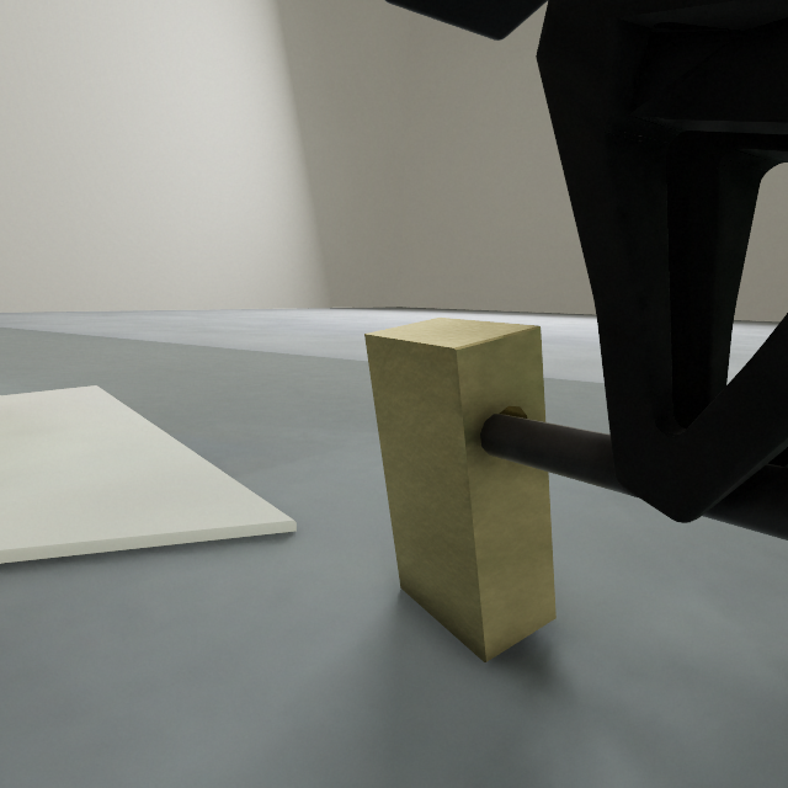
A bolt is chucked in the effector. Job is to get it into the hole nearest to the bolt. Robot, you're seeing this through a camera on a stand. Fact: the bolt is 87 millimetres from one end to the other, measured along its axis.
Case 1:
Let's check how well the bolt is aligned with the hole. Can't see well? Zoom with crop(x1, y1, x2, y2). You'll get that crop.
crop(390, 350, 660, 620)
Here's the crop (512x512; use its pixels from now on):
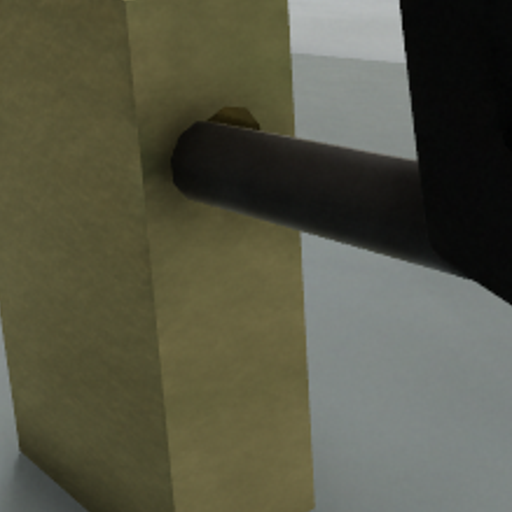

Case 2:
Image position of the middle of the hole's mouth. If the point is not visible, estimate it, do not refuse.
[227, 151]

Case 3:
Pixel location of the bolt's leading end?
[201, 160]

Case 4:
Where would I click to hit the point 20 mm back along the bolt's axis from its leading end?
[317, 187]

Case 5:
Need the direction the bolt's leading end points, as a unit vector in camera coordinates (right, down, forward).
[-0.53, -0.10, 0.84]

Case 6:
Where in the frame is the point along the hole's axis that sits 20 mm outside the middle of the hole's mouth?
[341, 187]

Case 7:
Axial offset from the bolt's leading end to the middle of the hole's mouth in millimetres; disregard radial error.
1.4 mm

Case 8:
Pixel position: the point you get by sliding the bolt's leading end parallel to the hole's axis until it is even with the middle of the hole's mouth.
[194, 158]

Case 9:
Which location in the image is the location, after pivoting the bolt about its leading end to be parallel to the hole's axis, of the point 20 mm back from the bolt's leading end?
[315, 199]

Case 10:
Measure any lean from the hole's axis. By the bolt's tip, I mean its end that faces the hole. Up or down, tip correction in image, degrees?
Up 4°

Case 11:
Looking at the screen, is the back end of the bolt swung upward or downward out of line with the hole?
upward

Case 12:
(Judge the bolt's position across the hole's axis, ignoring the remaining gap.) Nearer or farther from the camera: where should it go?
farther

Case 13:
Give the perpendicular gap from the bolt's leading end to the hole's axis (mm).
6.1

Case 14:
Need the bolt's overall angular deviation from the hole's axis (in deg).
4
